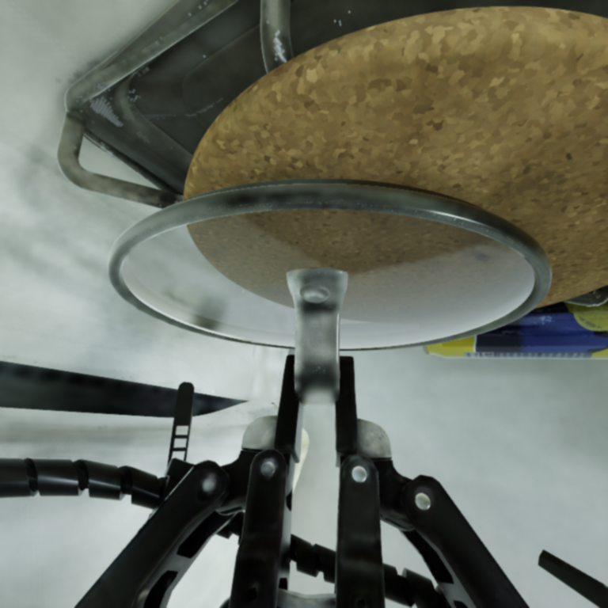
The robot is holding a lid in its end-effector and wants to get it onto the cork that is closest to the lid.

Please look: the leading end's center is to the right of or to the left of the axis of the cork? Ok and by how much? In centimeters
Left, 3.39 cm

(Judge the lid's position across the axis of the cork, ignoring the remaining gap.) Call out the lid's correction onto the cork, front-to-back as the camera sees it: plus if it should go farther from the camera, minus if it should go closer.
-6.7 mm

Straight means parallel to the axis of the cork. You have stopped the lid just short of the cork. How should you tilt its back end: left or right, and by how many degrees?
Left, 3°

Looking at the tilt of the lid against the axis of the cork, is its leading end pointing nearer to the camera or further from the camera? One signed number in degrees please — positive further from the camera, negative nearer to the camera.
-1

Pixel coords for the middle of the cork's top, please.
[400, 265]

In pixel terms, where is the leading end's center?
[321, 295]

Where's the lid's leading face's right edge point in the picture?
[510, 294]

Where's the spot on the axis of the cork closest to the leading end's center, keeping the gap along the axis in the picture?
[400, 293]

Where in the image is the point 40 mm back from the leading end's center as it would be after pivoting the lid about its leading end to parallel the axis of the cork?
[313, 385]

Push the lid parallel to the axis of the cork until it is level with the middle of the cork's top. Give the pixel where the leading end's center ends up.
[323, 270]
